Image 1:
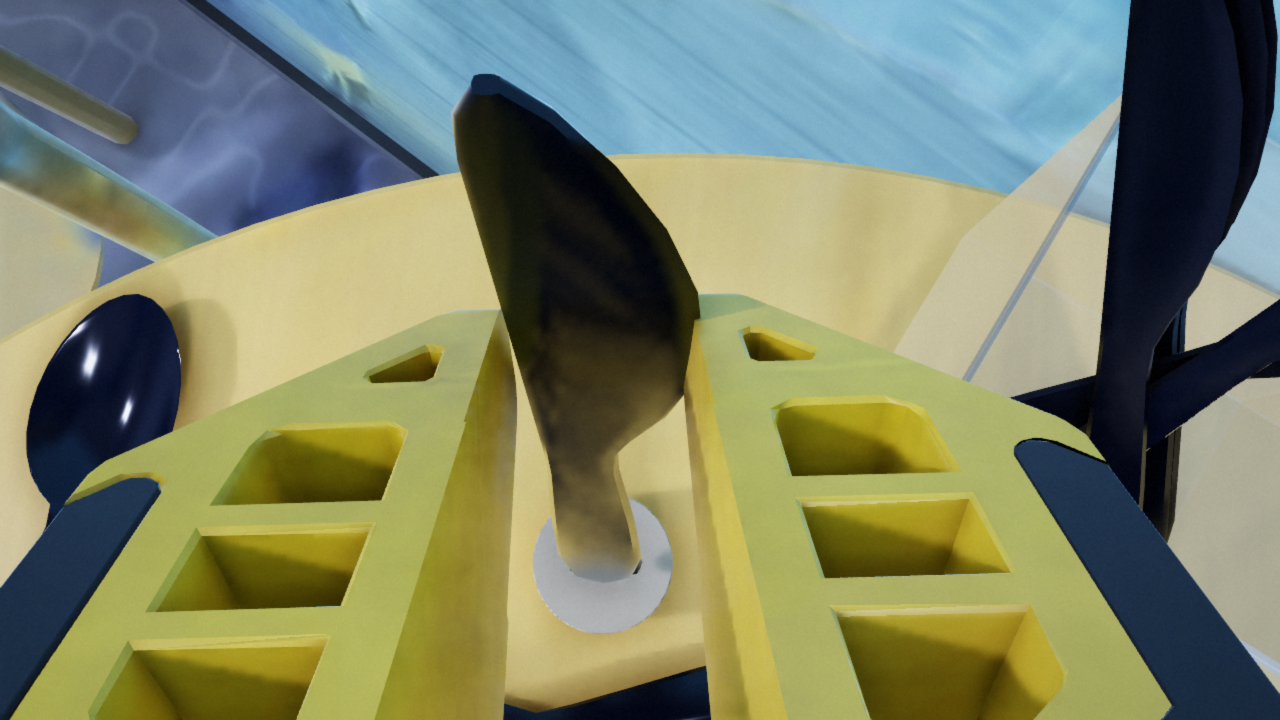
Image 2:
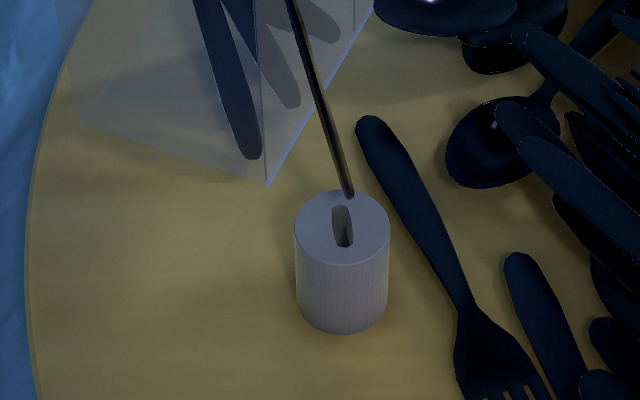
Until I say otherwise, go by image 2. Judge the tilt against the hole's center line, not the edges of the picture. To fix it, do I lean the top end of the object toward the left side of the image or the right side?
Right side
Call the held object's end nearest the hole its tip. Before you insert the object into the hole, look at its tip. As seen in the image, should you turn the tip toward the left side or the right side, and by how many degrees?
The left side, 11 degrees
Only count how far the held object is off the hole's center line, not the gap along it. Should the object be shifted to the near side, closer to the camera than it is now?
Yes
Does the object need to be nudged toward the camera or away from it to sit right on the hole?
Toward it
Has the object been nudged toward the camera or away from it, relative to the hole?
Away from it
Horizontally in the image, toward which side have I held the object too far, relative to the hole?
The right.
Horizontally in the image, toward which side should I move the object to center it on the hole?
The left.
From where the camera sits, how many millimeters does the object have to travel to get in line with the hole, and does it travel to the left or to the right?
2.0 mm, to the left
